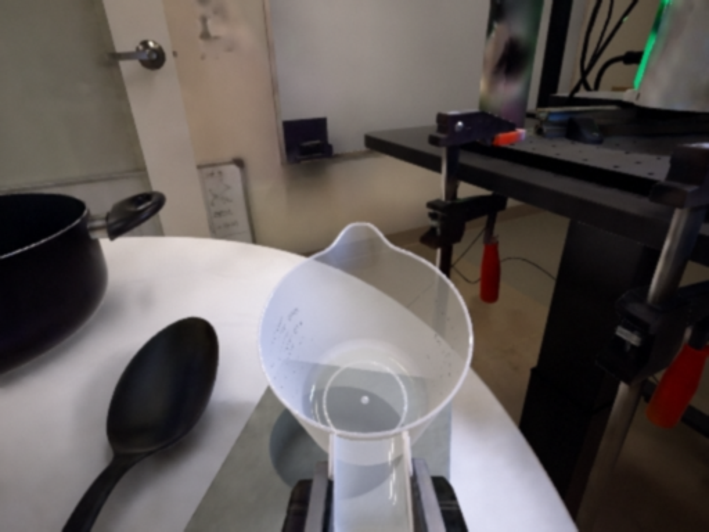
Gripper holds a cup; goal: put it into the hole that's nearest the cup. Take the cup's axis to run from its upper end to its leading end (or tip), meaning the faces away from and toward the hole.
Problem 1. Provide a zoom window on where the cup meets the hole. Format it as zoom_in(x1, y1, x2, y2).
zoom_in(60, 122, 470, 532)
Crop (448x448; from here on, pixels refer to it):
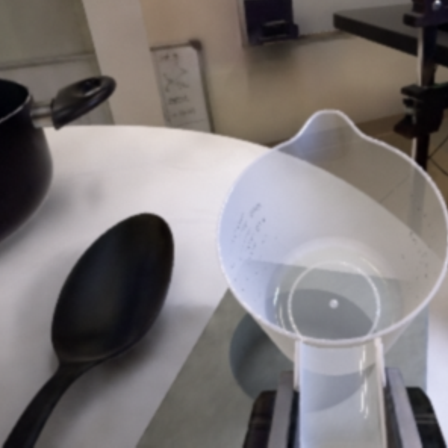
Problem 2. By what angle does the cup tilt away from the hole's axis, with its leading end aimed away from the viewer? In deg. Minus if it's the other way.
26
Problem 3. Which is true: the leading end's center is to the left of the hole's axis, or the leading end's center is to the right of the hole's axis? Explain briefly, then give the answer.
Leading end at [333, 304], hole at [303, 341]
Gap along the axis ≈ 16.4 mm
Pushed straight in, it lands at [334, 327]
Its miss has a component of 31.2 px to the right
Scale that way ≈ 1.95 px/mm
Offset = 31.2 / 1.95 = 16.0 mm
So: Right
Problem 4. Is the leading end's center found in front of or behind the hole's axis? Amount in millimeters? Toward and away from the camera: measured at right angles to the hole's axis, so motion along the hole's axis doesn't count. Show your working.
Leading end at [333, 304], hole at [303, 341]
Gap along the axis ≈ 16.4 mm
Pushed straight in, it lands at [334, 327]
Its miss has a component of 11.9 px away from the viewer
Scale that way ≈ 1.58 px/mm
Offset = 11.9 / 1.58 = 7.5 mm
So: Behind, 7.5 mm
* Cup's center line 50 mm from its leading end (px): [333, 263]
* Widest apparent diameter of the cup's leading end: 124 px
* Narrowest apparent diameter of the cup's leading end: 122 px
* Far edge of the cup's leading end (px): [329, 248]
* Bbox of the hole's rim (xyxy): [229, 289, 377, 413]
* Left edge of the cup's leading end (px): [272, 308]
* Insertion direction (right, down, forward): [0.03, 0.89, 0.45]
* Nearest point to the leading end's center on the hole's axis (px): [302, 317]
